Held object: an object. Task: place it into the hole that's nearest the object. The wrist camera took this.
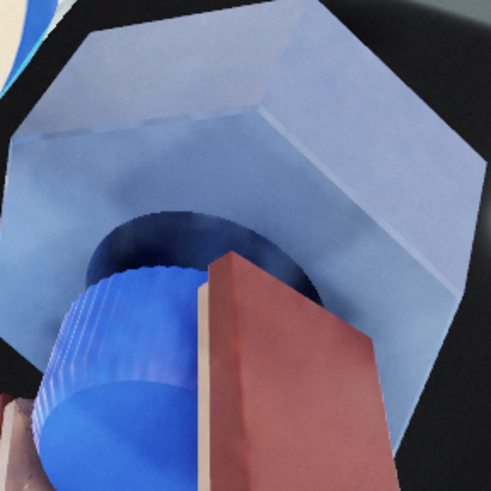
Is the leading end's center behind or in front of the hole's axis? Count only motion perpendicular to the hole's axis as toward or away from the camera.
Behind

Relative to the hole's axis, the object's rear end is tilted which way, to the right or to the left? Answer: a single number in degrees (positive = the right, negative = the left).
+7.7

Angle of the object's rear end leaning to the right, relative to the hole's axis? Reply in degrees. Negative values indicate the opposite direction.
+7.7

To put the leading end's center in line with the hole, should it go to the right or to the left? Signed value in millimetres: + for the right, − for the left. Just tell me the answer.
+0.1

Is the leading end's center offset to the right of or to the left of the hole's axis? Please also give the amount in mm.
Left, 0.1 mm

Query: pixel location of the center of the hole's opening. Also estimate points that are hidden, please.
[204, 314]

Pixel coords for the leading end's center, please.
[182, 360]

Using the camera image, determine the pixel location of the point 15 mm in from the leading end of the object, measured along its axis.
[159, 459]

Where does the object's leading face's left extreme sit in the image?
[63, 320]

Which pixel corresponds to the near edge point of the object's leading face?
[219, 274]

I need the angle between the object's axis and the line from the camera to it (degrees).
47.4°

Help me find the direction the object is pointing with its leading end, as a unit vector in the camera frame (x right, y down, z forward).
[0.16, -0.55, 0.82]

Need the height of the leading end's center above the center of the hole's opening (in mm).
5.5 mm

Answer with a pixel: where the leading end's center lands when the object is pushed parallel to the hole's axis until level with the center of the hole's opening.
[195, 330]
